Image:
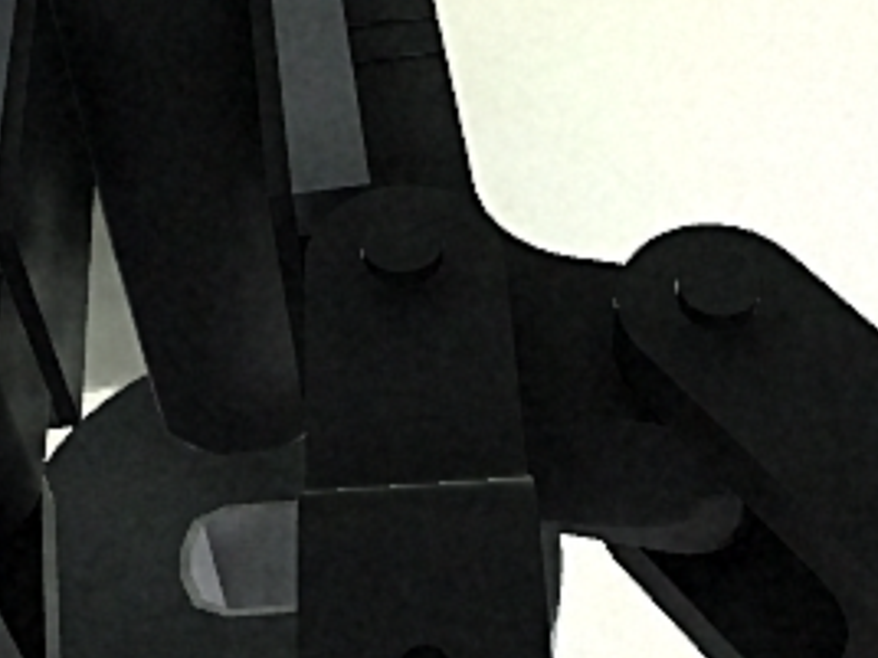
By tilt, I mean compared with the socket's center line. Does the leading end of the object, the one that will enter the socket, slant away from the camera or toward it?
toward
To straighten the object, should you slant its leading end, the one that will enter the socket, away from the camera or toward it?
away
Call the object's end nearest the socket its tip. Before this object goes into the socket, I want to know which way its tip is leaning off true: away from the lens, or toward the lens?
Toward the lens
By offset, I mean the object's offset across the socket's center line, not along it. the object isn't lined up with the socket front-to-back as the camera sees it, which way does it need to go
forward, toward the camera
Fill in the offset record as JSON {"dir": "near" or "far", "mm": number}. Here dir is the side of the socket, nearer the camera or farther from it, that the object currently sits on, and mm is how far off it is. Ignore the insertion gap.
{"dir": "far", "mm": 8}
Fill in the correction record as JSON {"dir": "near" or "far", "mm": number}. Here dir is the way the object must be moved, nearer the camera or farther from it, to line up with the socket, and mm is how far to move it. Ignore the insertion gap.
{"dir": "near", "mm": 8}
